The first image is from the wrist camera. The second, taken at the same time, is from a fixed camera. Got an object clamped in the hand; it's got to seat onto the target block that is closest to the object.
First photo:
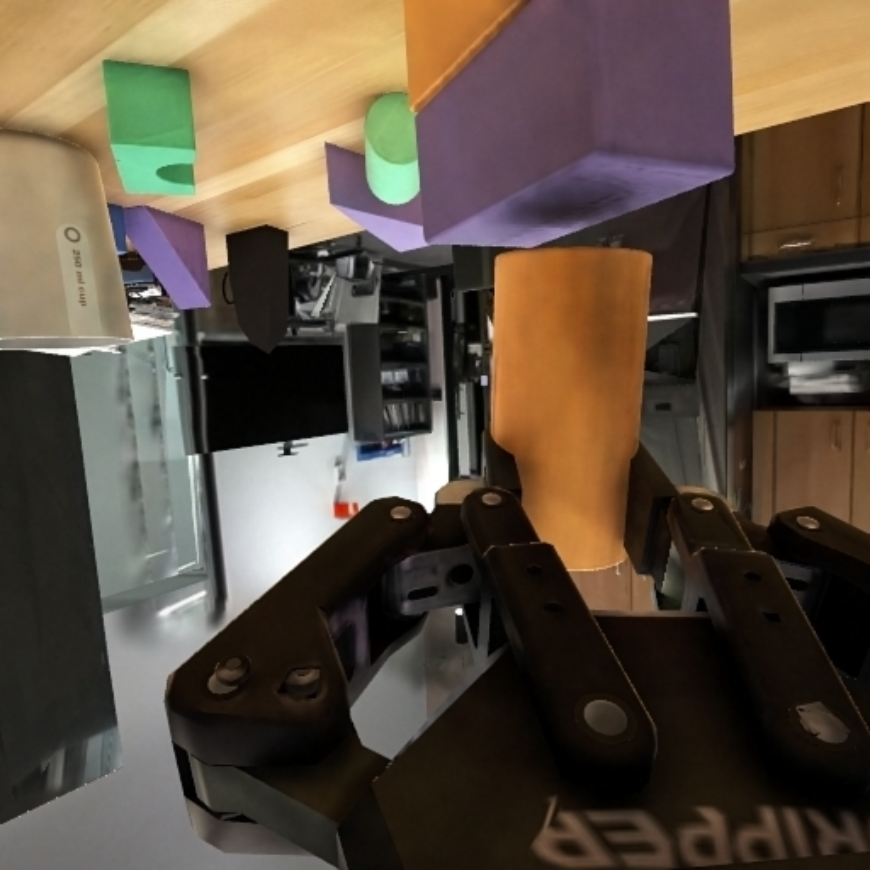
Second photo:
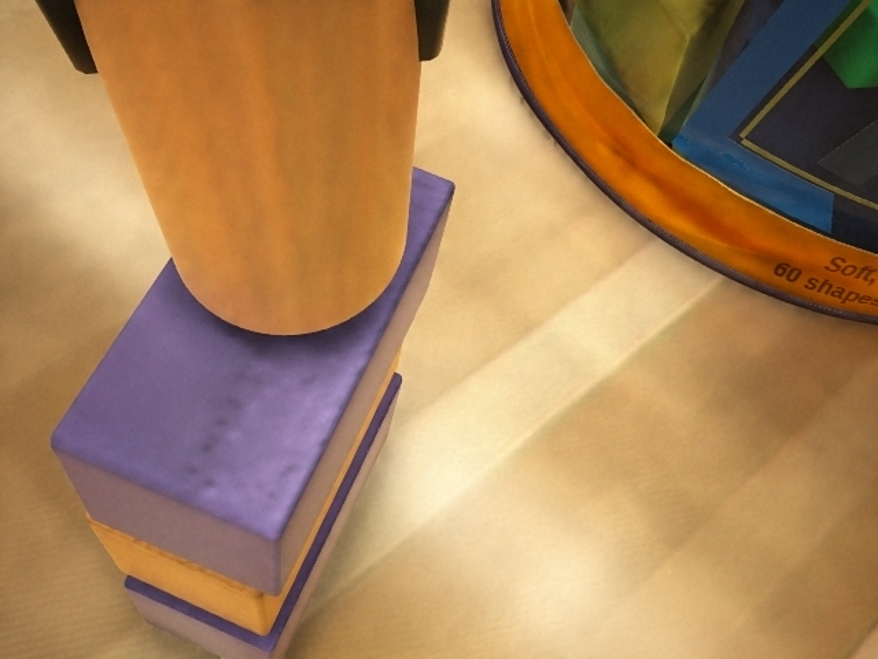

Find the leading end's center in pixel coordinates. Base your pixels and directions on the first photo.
(571, 255)

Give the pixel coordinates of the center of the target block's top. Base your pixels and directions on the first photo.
(554, 215)

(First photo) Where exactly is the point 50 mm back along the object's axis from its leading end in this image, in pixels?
(561, 451)

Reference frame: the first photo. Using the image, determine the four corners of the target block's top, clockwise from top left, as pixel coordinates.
(422, 244), (597, 154), (738, 174), (530, 249)

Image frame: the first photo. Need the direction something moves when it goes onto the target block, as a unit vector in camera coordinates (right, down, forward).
[-0.06, -0.99, -0.10]

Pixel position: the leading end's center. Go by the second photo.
(290, 228)

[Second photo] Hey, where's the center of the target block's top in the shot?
(275, 294)

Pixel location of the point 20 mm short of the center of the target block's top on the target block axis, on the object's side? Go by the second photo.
(273, 225)

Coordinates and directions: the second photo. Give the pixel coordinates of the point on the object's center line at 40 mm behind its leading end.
(266, 60)

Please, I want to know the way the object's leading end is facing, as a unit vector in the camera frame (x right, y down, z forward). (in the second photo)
[-0.08, 0.41, 0.91]

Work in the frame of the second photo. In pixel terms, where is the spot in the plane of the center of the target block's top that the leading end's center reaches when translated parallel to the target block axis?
(290, 267)

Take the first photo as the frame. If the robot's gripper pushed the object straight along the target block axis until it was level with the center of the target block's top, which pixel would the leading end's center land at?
(569, 208)

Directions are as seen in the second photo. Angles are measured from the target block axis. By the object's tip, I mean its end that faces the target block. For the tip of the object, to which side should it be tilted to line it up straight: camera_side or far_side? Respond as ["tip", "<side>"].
["tip", "camera_side"]

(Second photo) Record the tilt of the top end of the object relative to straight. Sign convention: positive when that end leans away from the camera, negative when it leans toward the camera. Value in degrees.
-5°

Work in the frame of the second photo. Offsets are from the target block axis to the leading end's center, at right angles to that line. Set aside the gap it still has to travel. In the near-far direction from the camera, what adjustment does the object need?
Move it nearer the camera.

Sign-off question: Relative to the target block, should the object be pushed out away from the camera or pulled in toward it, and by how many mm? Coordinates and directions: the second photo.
In toward the camera, 5.5 mm

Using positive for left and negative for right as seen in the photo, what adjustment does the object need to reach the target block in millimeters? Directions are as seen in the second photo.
+2.7 mm

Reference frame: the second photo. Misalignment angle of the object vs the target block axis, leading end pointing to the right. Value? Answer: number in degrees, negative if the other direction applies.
4

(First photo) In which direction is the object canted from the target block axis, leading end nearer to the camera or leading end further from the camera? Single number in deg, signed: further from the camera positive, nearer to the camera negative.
-4

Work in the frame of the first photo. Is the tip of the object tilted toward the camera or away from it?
toward
